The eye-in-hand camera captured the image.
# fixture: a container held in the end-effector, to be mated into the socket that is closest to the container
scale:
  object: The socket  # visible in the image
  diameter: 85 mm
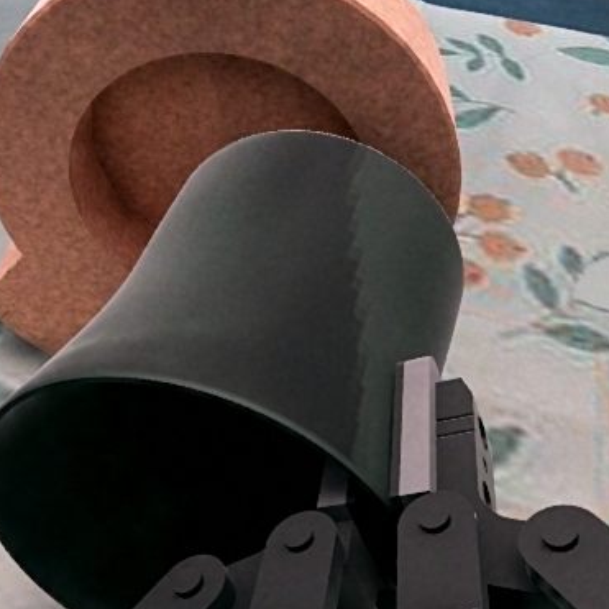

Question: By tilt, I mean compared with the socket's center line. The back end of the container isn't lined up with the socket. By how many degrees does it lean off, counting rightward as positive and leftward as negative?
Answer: -12°
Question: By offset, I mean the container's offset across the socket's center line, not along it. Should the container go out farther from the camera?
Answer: No
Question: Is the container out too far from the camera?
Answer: Yes
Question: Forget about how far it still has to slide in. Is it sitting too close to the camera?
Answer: No
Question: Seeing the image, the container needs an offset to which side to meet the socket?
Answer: The left
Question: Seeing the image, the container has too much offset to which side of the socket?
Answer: The right
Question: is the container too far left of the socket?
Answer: no
